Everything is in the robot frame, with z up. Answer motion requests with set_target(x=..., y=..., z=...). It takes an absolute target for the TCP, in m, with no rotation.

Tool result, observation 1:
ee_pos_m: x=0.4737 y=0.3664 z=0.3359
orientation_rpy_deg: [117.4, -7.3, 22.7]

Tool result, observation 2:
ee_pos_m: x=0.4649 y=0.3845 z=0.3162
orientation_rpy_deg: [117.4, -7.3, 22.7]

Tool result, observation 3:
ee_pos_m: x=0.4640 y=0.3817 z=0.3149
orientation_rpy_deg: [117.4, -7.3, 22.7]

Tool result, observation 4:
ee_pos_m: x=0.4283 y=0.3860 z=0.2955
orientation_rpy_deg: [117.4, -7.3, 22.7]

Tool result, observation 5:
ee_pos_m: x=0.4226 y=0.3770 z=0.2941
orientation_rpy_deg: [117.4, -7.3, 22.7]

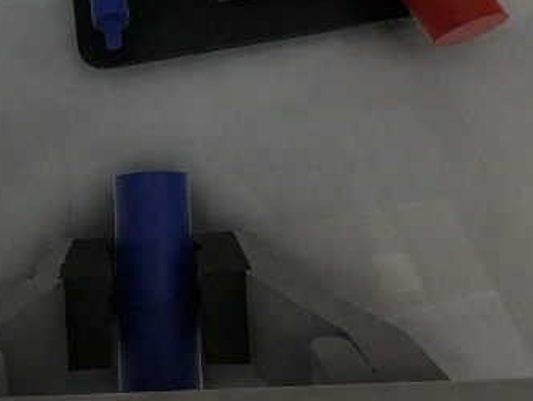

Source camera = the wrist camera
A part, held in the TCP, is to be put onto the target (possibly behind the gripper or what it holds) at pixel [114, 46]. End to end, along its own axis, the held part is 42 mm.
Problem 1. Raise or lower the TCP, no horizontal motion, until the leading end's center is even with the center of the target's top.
set_target(x=0.4226, y=0.3770, z=0.2587)
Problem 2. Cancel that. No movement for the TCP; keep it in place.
set_target(x=0.4226, y=0.3770, z=0.2941)
